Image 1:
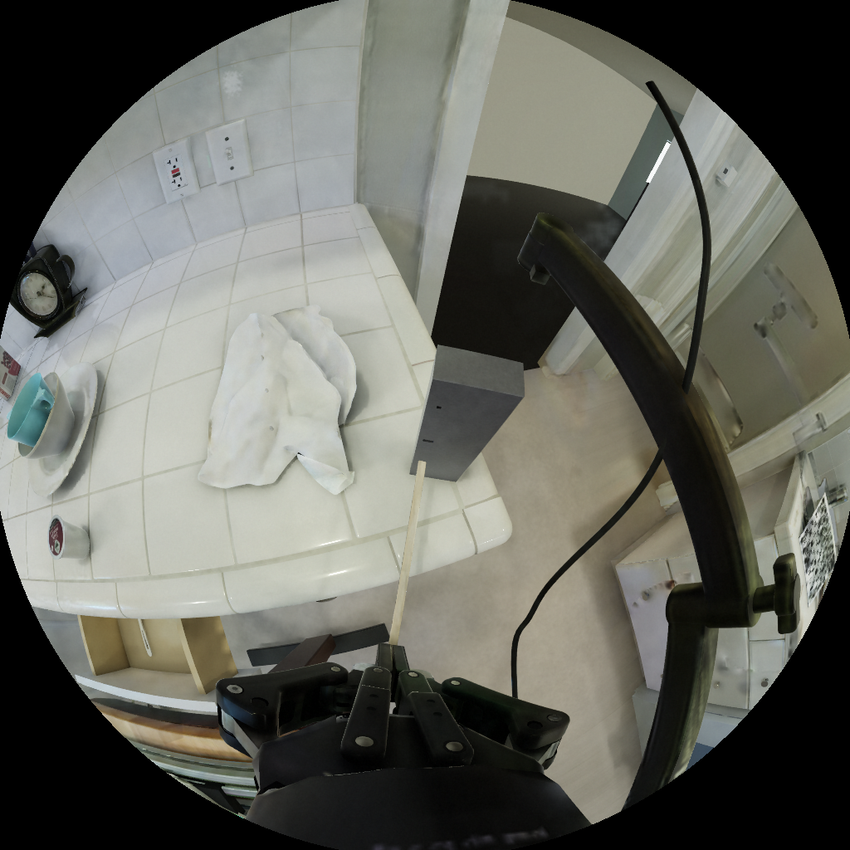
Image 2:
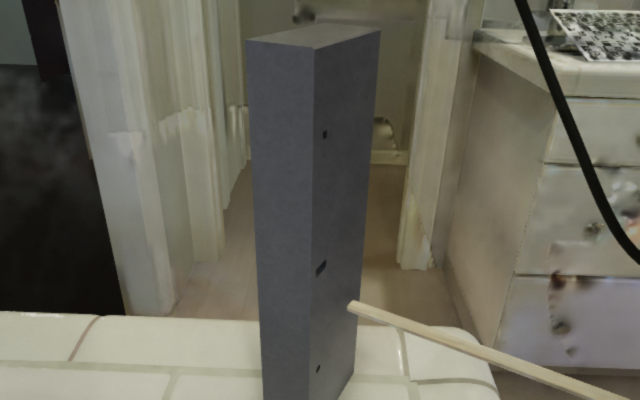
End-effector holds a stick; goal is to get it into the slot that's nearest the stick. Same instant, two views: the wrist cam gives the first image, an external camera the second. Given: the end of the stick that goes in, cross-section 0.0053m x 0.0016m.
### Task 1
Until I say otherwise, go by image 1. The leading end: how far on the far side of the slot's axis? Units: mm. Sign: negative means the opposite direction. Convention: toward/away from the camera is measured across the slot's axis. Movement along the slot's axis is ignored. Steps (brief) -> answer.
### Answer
Image 1: leading end at (422, 461), slot at (428, 441)
Image 2: leading end at (349, 304), slot at (320, 268)
Let g be the gap along the axis, d the offset away from image 1's camera, and s the offset to the right in image 1
s ≈ -1.7 mm
In image 1 it looks 13.5 mm out along the axis: 0.92 g + 0.4 d = 13.5
In image 2 it looks 7.7 mm across the axis (down is positive): 0.73 d - 0.68 s = 7.7
Solving: g = 10.8 mm, d = 9.0 mm
Answer: 9.0
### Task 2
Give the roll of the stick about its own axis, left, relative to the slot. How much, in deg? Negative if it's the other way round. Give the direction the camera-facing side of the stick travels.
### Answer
-7
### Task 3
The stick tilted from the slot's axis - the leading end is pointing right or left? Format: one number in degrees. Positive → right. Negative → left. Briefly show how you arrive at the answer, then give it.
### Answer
Leading end at (422, 461)
50 mm back along its center line: (409, 538)
If it were straight, that would be at (410, 538)
The difference has a component of 1.0 px left
At about 1.67 px/mm, that's 1.0 / 1.67 = 0.6 mm
Its tail end leans asin(0.6 / 50) = 1° that way, so its leading end points right
Answer: 1
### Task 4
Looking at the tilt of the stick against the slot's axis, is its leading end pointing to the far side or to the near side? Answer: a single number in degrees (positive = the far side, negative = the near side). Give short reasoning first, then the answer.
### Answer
If it were straight, the stick would be seen about 71° from end-on
It's seen about 71° from end-on
Its tail end leans 71 - 71 = 0°
Answer: 0
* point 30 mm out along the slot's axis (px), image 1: (421, 486)
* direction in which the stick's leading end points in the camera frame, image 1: [0.15, -0.89, 0.43]
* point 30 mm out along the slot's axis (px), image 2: (413, 300)
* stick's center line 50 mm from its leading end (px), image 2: (519, 370)
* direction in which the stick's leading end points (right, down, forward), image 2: [-0.87, -0.25, 0.41]
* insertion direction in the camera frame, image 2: [-0.88, -0.24, 0.41]
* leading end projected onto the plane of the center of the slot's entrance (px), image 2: (318, 293)
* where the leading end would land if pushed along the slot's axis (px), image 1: (424, 445)
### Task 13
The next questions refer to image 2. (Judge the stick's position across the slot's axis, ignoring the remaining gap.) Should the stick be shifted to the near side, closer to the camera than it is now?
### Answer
Yes
